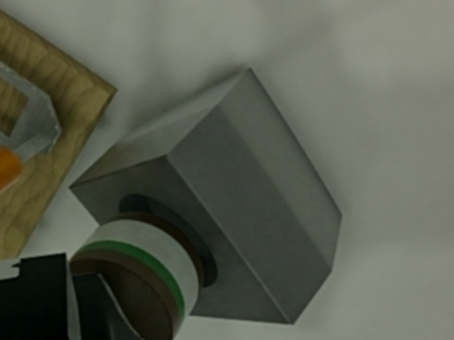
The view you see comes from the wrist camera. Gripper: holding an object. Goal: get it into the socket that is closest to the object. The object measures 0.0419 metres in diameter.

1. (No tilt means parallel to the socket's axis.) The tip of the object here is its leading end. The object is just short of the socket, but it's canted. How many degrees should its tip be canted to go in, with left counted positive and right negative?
-5°
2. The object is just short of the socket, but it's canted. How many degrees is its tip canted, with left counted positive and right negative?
+5°
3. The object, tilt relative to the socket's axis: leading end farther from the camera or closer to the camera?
farther
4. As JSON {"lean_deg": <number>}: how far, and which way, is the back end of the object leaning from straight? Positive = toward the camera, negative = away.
{"lean_deg": 28}
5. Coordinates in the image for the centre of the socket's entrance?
[166, 242]
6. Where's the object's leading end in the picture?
[147, 263]
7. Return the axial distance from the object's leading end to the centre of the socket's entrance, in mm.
10.9
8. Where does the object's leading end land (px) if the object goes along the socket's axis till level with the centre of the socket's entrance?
[167, 241]
